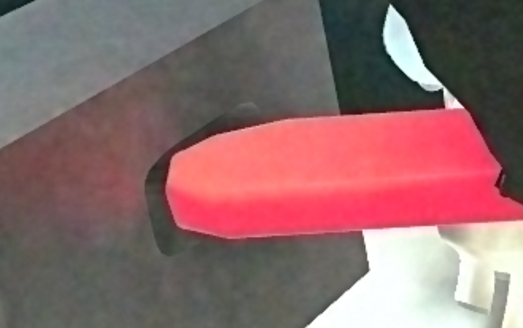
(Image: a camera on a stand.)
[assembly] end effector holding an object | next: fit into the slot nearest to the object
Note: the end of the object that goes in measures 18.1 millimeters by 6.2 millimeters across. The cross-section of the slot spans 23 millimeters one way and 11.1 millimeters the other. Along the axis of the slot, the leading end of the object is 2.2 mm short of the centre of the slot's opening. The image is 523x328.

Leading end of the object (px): (185, 178)
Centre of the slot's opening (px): (211, 177)
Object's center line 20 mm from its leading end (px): (356, 174)
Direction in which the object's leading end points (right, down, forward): [-0.85, 0.00, 0.53]
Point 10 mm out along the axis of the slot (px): (291, 178)
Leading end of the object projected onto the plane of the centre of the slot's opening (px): (168, 178)
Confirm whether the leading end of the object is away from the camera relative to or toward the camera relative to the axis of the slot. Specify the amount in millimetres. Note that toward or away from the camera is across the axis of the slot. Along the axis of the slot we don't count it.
7.7 mm toward
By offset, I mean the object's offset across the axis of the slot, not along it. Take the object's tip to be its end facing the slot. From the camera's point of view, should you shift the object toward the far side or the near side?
The far side
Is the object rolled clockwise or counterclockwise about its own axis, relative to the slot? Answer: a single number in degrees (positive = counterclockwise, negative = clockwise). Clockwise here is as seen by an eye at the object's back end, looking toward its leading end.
+5
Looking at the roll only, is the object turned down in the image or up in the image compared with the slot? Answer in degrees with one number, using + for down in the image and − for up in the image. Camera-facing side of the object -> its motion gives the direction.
+5
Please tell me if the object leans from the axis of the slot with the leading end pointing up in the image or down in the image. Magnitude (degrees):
1 degree down
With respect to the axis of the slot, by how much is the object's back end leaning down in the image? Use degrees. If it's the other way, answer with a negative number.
-1
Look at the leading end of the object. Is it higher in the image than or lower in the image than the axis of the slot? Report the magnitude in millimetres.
0.1 mm lower
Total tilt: 2 degrees
